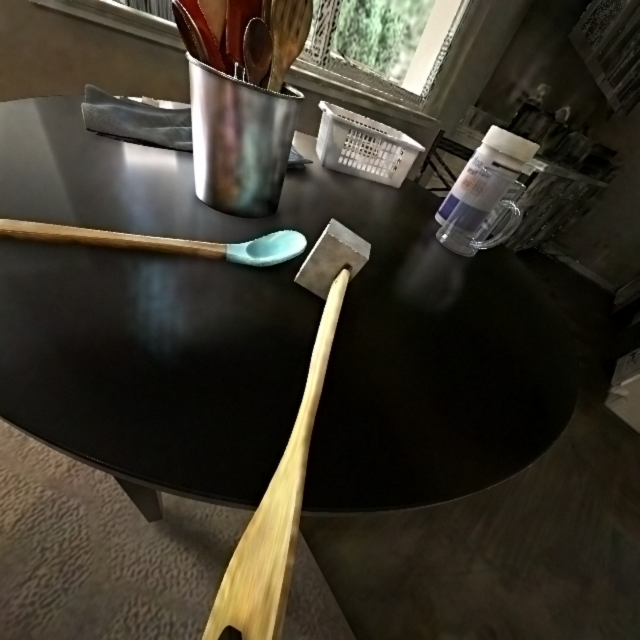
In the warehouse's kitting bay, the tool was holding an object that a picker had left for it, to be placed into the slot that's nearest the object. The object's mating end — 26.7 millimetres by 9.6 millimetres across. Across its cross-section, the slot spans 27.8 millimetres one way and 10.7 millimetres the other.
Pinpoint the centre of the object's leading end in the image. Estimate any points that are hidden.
(341, 277)
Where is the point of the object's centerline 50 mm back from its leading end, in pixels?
(334, 305)
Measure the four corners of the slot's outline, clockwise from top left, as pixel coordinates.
(345, 261), (353, 267), (340, 284), (332, 279)
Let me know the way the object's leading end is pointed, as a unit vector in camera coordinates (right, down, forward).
[0.20, -0.65, 0.73]
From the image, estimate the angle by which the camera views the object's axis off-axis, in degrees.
33.4°
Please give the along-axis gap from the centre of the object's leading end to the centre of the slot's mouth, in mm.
1.6 mm
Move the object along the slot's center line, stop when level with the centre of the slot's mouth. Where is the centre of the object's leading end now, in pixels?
(341, 277)
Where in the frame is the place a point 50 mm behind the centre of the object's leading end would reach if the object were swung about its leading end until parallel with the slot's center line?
(333, 304)
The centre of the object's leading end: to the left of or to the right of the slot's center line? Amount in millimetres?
left, 0.3 mm
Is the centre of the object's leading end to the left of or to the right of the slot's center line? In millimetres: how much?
left, 0.3 mm
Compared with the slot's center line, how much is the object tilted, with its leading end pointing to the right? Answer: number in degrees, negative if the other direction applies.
-0.8
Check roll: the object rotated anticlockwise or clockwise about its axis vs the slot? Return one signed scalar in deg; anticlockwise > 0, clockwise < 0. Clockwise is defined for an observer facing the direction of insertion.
0.6
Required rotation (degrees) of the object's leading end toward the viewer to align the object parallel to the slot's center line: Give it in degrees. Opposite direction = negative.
-0.4
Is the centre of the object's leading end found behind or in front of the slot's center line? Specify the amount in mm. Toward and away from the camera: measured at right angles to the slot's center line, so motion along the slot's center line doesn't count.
behind, 5.3 mm
